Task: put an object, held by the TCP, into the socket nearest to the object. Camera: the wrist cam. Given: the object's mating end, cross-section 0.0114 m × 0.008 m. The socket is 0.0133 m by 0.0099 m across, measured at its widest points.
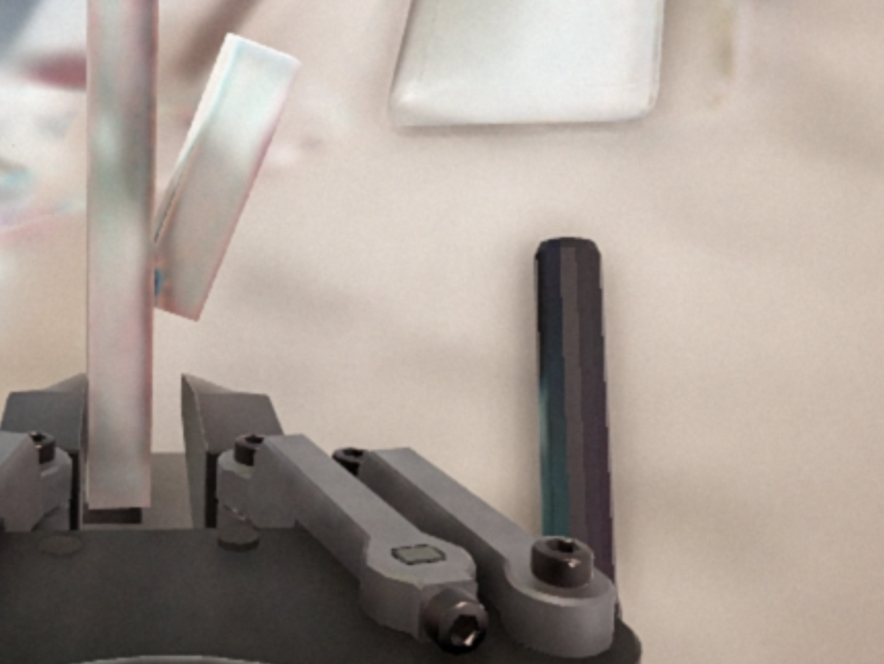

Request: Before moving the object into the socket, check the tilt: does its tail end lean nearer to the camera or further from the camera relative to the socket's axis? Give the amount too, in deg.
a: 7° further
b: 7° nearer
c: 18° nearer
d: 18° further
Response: b

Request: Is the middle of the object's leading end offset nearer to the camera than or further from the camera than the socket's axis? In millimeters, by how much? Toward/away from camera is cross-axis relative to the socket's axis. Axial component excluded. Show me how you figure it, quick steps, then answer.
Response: Leading end at [117, 497], socket at [106, 513]
Gap along the axis ≈ 4.8 mm
Pushed straight in, it lands at [117, 522]
Its miss has a component of 9.3 px nearer to the camera
Scale that way ≈ 2.13 px/mm
Offset = 9.3 / 2.13 = 4.4 mm
So: 4.4 mm nearer

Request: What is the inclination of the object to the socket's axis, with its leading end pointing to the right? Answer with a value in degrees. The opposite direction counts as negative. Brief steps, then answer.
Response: Leading end at [117, 497]
50 mm back along its center line: [114, 231]
If it were straight, that would be at [121, 223]
The difference has a component of 6.8 px to the left
At about 5.77 px/mm, that's 6.8 / 5.77 = 1.2 mm
Its tail end leans asin(1.2 / 50) = 1° that way, so its leading end points to the right
So: 1

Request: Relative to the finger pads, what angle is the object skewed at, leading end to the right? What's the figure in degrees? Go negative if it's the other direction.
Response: 1
